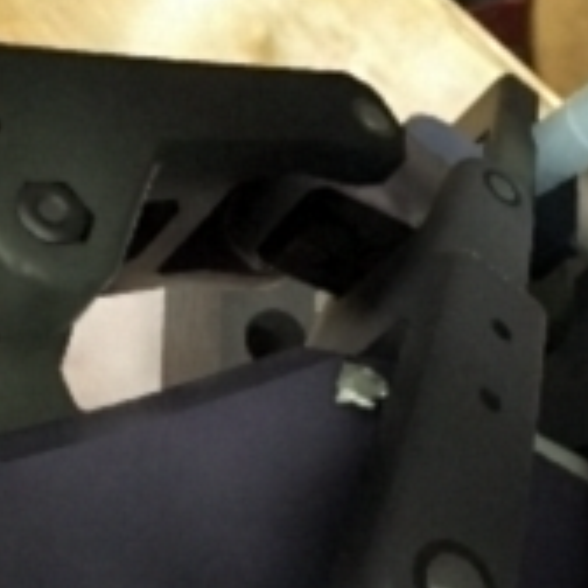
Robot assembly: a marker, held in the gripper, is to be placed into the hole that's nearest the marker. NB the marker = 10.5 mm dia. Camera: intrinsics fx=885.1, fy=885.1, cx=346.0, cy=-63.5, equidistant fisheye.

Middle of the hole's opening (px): [276, 341]
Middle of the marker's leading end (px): [317, 310]
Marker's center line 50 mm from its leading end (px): [454, 222]
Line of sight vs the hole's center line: 28.3°
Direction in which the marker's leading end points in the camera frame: [-0.48, 0.61, 0.63]
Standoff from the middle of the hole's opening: 18.9 mm
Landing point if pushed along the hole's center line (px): [279, 331]

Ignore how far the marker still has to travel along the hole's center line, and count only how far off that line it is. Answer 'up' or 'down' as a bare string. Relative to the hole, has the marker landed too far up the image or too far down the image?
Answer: up

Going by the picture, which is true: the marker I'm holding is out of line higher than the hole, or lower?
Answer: higher

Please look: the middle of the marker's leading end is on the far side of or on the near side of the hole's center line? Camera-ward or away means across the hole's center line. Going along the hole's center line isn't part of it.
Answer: Far side

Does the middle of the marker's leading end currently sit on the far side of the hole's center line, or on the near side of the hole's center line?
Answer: Far side
